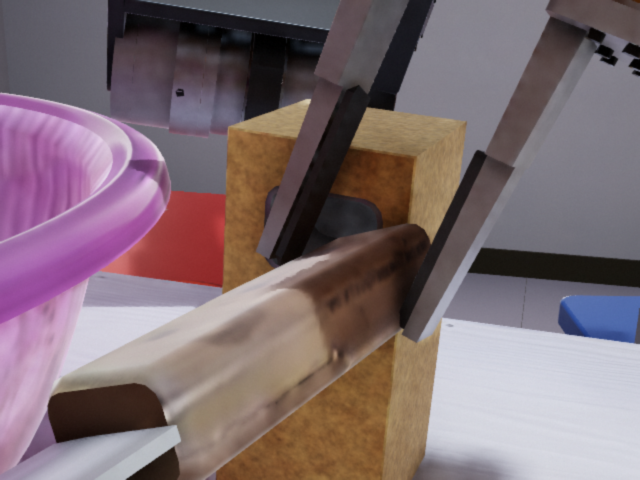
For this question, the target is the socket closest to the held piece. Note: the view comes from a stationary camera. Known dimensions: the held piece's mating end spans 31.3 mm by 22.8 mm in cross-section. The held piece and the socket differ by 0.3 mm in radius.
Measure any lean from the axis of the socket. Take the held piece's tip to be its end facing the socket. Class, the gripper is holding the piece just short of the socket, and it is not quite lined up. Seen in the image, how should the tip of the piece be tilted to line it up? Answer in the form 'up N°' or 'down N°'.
up 3°

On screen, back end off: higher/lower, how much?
Higher, 3°

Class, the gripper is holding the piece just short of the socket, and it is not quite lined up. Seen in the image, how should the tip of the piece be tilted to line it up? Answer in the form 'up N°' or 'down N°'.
up 3°

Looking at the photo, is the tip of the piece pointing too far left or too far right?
It's pointing too far right.

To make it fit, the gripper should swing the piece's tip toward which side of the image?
Left

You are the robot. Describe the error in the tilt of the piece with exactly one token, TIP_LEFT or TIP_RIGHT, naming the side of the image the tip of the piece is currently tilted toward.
TIP_RIGHT

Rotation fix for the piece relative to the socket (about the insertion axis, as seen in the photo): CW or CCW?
CW

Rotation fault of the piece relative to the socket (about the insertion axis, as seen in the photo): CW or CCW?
CCW

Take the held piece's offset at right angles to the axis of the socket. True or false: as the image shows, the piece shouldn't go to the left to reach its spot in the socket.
False

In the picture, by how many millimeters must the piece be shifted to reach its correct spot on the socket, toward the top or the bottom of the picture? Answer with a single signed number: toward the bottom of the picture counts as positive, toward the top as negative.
-7 mm

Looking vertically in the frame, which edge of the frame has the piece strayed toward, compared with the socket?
The bottom edge
